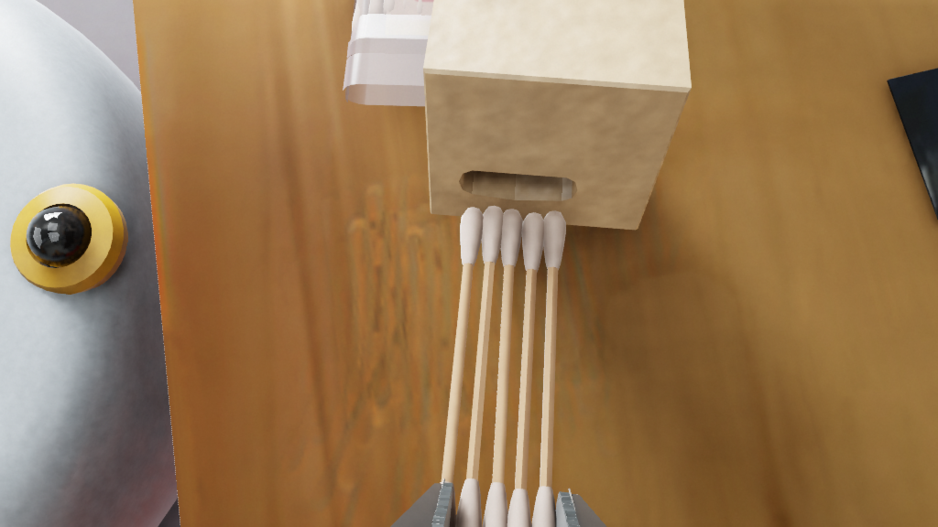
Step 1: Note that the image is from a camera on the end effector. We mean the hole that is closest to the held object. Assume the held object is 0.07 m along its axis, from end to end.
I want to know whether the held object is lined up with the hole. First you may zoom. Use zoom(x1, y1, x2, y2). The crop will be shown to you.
zoom(150, 17, 660, 527)
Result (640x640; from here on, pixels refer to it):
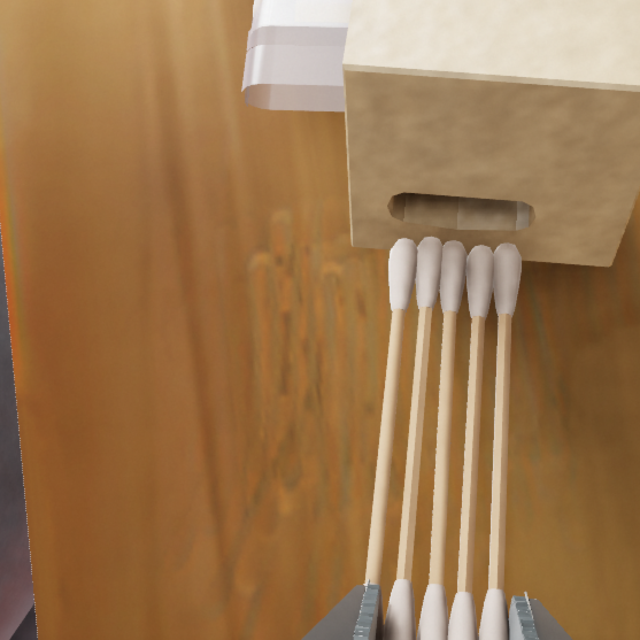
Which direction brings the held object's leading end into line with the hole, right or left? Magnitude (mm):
Right, 0.2 mm
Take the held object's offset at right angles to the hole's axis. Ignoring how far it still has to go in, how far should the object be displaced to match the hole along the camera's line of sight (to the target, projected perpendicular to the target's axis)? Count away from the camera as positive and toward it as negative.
+2.3 mm
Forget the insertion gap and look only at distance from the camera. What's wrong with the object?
Too close to the camera.
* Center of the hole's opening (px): (461, 213)
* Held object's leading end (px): (457, 241)
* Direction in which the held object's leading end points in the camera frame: [0.08, -0.86, 0.50]
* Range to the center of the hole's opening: 16.1 cm
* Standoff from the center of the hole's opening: 7.2 mm
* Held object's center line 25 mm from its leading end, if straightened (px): (449, 378)
